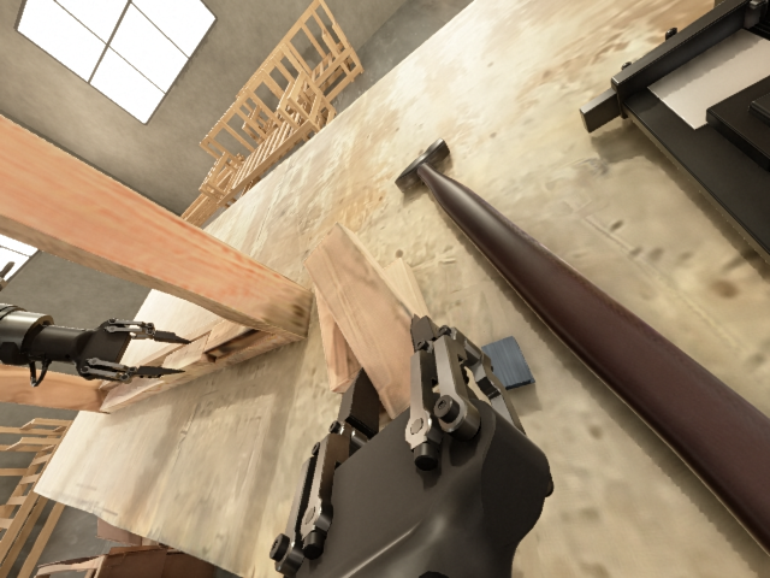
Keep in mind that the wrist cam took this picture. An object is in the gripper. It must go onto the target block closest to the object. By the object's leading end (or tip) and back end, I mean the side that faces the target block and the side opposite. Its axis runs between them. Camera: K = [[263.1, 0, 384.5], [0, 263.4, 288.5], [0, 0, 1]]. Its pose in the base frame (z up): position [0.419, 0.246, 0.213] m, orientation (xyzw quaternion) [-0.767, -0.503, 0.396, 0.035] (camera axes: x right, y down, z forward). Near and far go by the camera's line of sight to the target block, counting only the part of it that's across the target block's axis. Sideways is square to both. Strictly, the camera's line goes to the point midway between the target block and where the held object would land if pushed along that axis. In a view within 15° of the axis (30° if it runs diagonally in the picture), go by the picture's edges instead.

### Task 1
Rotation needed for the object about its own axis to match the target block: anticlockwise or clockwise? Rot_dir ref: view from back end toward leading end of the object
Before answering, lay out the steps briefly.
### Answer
Across its leading end, its midline runs from [355, 329] to [397, 286]
Matched to the target block, that would run from [353, 323] to [401, 292]
So it's rolled about 14° anticlockwise
Answer: Clockwise
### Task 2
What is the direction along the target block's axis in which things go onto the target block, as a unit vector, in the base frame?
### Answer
[0.00, 0.00, -1.00]
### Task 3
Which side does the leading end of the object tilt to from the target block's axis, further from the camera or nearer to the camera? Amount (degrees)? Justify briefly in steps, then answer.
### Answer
If it were straight, the object would be seen about 46° from end-on
It's seen about 35° from end-on
Its back end leans 46 - 35 = 11° nearer to the camera, so its leading end points further from the camera
Answer: 11° further
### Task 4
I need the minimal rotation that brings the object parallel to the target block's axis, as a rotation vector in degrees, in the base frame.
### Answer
[-1, -15, 0]
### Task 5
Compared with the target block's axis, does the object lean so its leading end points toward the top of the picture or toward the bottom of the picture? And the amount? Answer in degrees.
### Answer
9° up
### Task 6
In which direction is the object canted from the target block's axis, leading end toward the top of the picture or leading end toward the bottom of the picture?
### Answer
Up
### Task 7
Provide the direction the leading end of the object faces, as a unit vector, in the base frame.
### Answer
[-0.26, 0.01, -0.97]
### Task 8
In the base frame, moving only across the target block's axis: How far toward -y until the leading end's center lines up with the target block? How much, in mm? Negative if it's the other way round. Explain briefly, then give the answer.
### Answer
Move toward the bottom of the picture ≈ 1.3 mm, along [0.57, -0.82, 0.00]
Move further from the camera ≈ -2.1 mm, along [-0.82, -0.57, 0.00]
y: 1.3 × -0.82 + -2.1 × -0.57 = 0.1 mm
Answer: -0.1
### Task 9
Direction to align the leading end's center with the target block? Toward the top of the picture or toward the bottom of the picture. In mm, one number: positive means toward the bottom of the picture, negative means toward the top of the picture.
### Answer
+1.3
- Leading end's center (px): [376, 308]
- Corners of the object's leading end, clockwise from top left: [353, 231], [463, 368], [408, 414], [319, 270]
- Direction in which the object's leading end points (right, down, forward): [0.52, 0.24, 0.82]
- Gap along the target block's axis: 36.3 mm
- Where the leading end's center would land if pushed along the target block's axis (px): [399, 324]
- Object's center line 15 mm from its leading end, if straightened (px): [364, 300]
